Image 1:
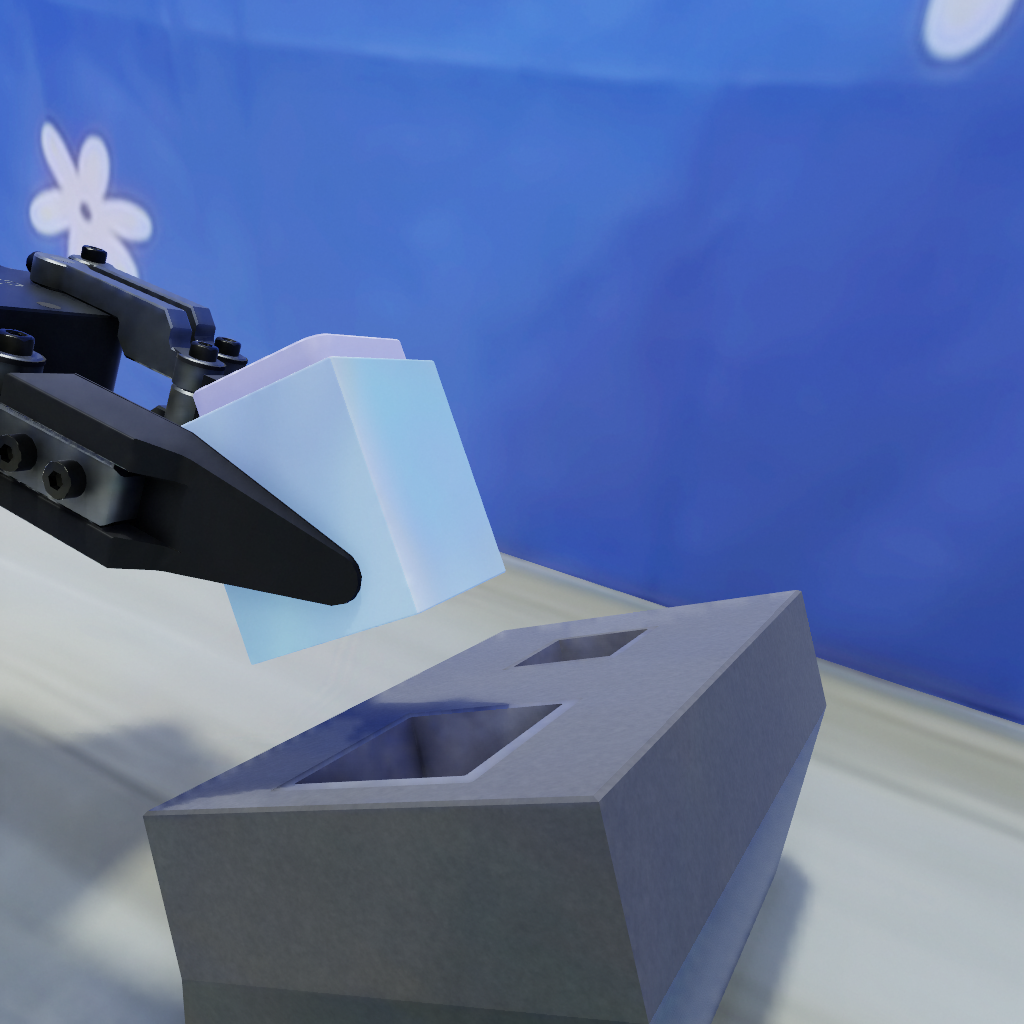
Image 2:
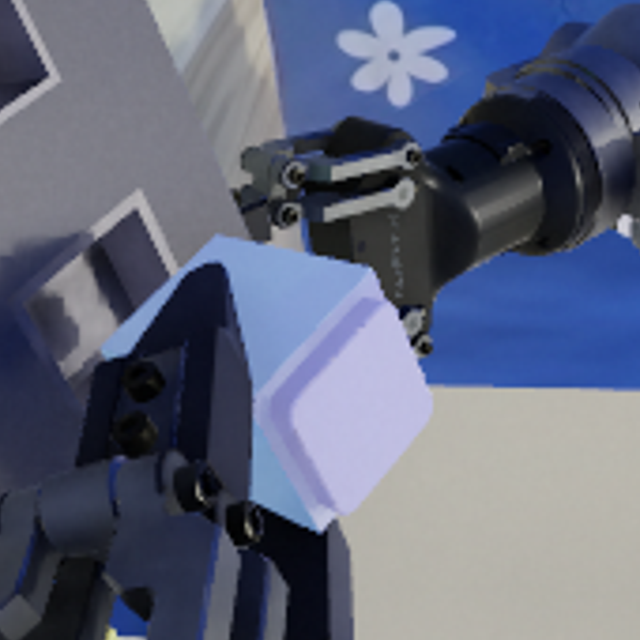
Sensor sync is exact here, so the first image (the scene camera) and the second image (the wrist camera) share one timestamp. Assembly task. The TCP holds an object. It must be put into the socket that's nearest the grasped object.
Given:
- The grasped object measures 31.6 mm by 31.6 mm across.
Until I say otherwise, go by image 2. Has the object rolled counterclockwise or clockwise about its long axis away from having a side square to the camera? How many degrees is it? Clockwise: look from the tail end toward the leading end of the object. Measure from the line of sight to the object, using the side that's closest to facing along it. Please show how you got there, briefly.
Across its leading end, its midline runs from x=140, y=409 to x=250, y=296
Square to the camera, that would run from x=169, y=431 to x=224, y=271
So it's rolled about 32° clockwise
Answer: Clockwise, 32°
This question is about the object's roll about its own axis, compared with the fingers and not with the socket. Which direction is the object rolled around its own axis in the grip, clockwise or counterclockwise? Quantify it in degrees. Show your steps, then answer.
Across its leading end, its midline runs from x=140, y=409 to x=250, y=296
Square in the fingers, that would run from x=140, y=410 to x=250, y=296
So it's rolled about 1° clockwise
Answer: Clockwise, 1°
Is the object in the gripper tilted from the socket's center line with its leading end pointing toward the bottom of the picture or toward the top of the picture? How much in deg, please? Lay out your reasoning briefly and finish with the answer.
Leading end at x=197, y=351
30 mm back along its center line: x=310, y=391
If it were straight, that would be at x=320, y=375
The difference has a component of 17.5 px toward the bottom of the picture
At about 6.02 px/mm, that's 17.5 / 6.02 = 2.9 mm
Its tail end leans asin(2.9 / 30) = 6° that way, so its leading end points toward the top of the picture
Answer: Up, 6°
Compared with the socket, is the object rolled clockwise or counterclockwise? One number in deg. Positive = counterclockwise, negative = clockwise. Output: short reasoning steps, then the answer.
Across its leading end, its midline runs from x=140, y=409 to x=250, y=296
Matched to the socket, that would run from x=136, y=403 to x=253, y=302
So it's rolled about 5° counterclockwise
Answer: 5
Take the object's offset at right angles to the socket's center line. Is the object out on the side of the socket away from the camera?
Yes
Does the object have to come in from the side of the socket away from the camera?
Yes
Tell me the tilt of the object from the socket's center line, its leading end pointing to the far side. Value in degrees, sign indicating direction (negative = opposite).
3
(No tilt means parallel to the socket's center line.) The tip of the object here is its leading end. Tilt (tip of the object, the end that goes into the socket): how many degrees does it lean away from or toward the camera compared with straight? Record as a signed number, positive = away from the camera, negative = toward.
3°
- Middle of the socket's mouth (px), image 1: x=434, y=742
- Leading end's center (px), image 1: x=385, y=616
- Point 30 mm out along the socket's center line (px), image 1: x=393, y=566
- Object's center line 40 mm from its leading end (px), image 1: x=305, y=383
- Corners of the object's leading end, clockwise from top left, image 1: x=250, y=665, x=359, y=617, x=507, y=571, x=419, y=613
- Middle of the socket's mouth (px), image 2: x=116, y=319
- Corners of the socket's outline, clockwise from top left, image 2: x=22, y=303, x=136, y=206, x=198, y=333, x=97, y=433
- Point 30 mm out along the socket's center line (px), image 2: x=221, y=337
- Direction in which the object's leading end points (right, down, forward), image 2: [-0.65, -0.26, 0.72]
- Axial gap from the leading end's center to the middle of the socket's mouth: 22.6 mm
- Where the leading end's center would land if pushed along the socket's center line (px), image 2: x=120, y=337
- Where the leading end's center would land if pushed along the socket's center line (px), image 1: x=416, y=750
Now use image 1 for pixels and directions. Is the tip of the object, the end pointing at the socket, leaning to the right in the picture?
Yes
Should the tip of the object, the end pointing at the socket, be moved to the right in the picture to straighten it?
No
